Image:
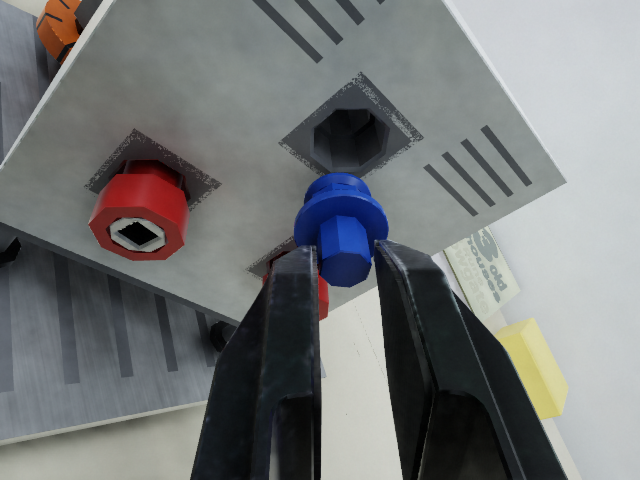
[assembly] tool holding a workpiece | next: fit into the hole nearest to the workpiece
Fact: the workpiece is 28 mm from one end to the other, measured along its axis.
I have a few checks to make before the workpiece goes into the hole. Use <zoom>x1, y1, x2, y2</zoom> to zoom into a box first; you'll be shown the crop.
<zoom>200, 60, 460, 320</zoom>
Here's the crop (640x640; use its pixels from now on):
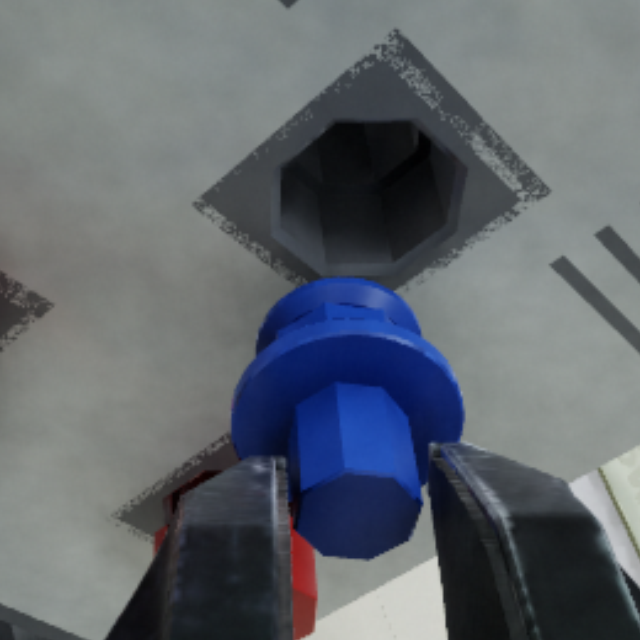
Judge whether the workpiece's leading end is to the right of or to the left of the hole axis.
left
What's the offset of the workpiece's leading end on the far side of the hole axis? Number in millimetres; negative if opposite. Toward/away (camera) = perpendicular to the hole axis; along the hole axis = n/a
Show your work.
Leading end at [337, 338], hole at [366, 200]
Gap along the axis ≈ 10.4 mm
Pushed straight in, it lands at [328, 275]
Its miss has a component of 67.8 px to the far side
Scale that way ≈ 7.02 px/mm
Offset = 67.8 / 7.02 = 9.7 mm
=> 9.7
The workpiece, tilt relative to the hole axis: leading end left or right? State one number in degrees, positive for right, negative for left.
0
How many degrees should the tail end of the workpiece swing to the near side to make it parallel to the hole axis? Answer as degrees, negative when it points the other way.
-9
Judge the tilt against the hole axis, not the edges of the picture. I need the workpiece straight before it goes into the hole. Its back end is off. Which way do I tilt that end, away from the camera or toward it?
Away from the camera.
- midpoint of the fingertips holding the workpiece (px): [345, 474]
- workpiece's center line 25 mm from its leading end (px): [355, 495]
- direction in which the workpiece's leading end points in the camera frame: [-0.04, -0.65, 0.76]
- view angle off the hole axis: 38°
